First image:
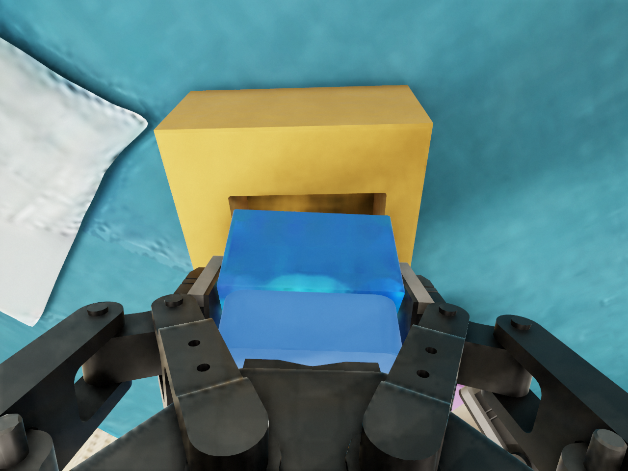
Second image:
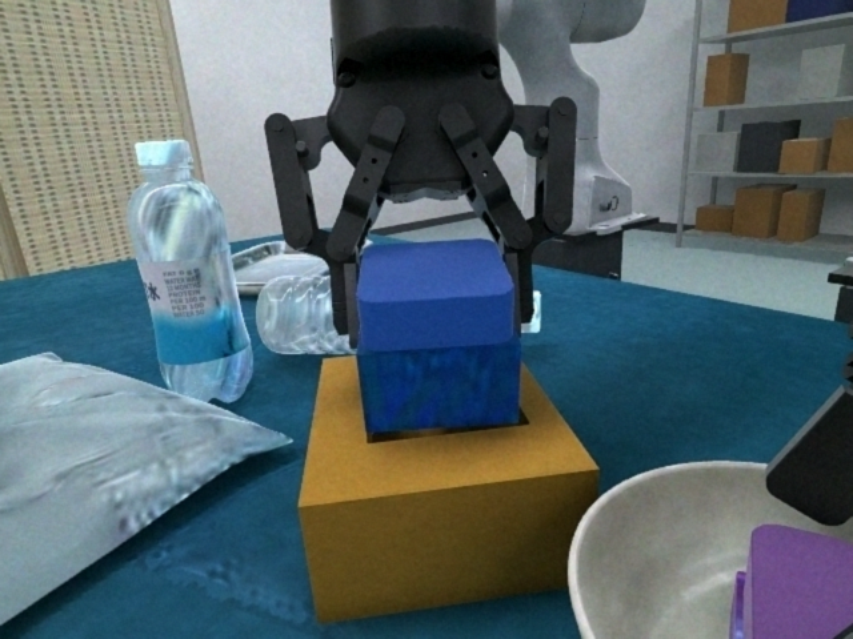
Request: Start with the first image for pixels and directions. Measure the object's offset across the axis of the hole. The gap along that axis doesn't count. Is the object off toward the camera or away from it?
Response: toward
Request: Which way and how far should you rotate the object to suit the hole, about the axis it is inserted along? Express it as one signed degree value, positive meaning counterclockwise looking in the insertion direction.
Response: +5°
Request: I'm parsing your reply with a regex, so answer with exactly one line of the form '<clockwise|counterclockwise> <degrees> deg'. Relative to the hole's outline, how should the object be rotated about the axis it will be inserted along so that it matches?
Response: counterclockwise 5 deg
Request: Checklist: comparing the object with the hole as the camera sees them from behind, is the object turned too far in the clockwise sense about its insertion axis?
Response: Yes
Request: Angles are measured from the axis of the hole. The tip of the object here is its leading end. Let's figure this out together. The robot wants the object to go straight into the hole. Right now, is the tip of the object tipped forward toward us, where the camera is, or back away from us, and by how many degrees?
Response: Forward toward us, 10 degrees.
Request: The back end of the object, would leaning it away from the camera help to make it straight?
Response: No
